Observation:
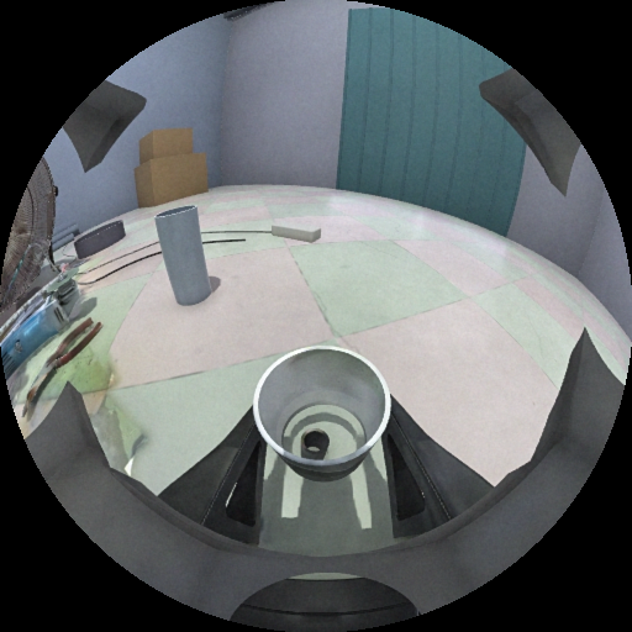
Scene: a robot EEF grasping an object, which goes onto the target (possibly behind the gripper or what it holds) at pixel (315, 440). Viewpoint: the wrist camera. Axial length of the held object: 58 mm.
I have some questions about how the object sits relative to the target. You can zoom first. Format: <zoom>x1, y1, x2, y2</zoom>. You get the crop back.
<zoom>210, 360, 360, 510</zoom>
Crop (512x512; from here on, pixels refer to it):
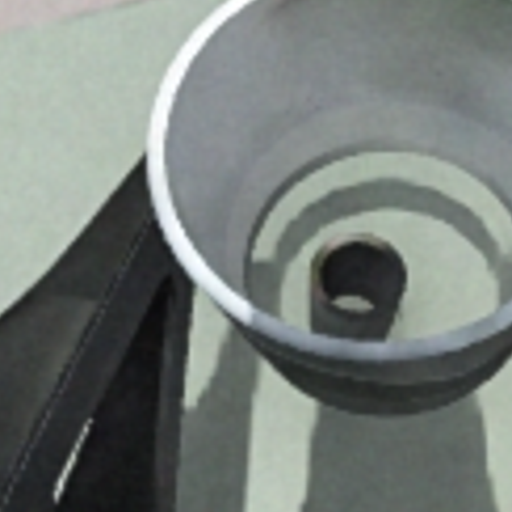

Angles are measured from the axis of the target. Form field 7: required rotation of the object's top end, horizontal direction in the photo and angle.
Right, 5°

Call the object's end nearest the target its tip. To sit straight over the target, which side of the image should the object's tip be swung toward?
Left

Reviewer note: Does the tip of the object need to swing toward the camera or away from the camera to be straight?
The tip needs to swing 4° toward the camera.

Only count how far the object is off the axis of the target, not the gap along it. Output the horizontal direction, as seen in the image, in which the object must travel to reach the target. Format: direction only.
left

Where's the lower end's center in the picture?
(388, 272)

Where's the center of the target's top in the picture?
(358, 274)

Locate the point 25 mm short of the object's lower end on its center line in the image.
(385, 226)

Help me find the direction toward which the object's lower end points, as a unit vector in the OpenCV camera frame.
[0.05, 0.76, 0.65]

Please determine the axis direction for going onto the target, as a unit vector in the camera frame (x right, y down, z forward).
[-0.06, 0.79, 0.62]

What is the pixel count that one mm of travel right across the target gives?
5.5

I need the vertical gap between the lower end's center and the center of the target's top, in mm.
3.3

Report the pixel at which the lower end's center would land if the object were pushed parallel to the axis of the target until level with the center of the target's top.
(386, 278)

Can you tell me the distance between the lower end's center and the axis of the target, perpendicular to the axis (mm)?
5.2
